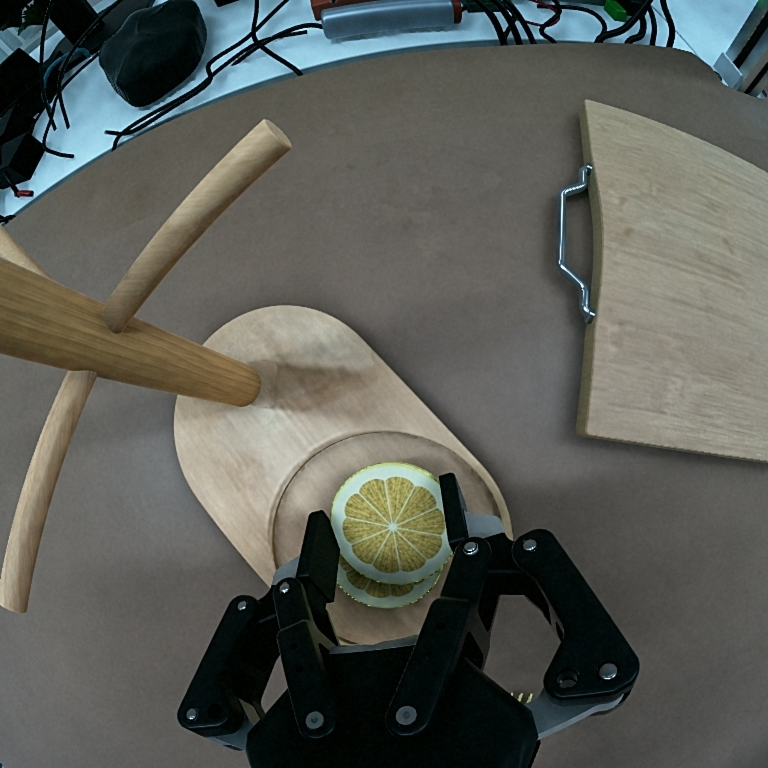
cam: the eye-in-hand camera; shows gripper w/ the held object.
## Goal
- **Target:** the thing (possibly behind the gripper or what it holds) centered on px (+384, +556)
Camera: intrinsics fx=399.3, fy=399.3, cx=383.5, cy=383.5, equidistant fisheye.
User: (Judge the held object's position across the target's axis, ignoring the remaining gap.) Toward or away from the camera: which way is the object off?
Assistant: Toward the camera
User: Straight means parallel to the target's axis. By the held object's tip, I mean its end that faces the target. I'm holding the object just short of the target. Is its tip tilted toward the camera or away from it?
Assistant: Toward the camera.
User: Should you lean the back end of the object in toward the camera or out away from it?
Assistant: toward
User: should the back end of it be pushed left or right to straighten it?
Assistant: right
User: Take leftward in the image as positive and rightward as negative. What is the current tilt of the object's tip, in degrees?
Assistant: -3°
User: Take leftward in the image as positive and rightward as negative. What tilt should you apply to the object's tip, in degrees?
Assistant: 3°
